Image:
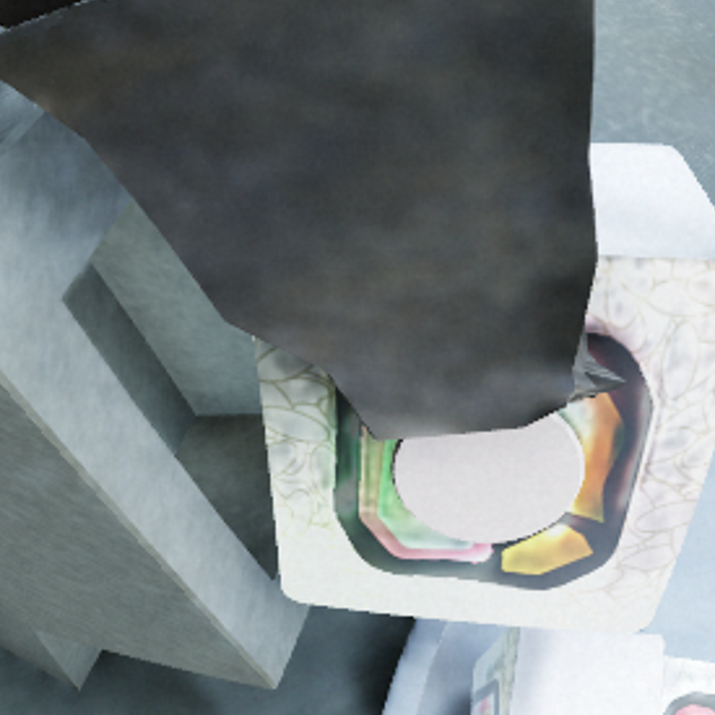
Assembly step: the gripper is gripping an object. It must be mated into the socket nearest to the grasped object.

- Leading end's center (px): (295, 380)
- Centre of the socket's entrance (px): (233, 368)
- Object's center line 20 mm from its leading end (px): (506, 391)
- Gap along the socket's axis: 0.6 cm
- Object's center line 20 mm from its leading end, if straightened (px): (499, 368)
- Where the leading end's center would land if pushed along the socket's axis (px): (239, 383)
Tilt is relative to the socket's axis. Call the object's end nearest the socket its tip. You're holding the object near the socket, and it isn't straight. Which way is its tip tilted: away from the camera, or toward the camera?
toward
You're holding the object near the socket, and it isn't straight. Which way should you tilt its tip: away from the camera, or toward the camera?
away
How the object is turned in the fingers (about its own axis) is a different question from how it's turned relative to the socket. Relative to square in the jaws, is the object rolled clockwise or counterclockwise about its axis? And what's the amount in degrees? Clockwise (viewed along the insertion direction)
Counterclockwise, 10°
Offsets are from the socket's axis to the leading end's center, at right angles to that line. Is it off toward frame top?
No
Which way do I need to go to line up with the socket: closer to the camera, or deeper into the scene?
Closer to the camera.
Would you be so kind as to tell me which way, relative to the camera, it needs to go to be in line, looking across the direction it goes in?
Toward the camera
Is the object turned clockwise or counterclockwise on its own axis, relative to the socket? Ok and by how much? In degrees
Clockwise, 12°
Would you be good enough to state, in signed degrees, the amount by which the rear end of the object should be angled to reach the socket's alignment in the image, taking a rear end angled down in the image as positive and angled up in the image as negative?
-6°
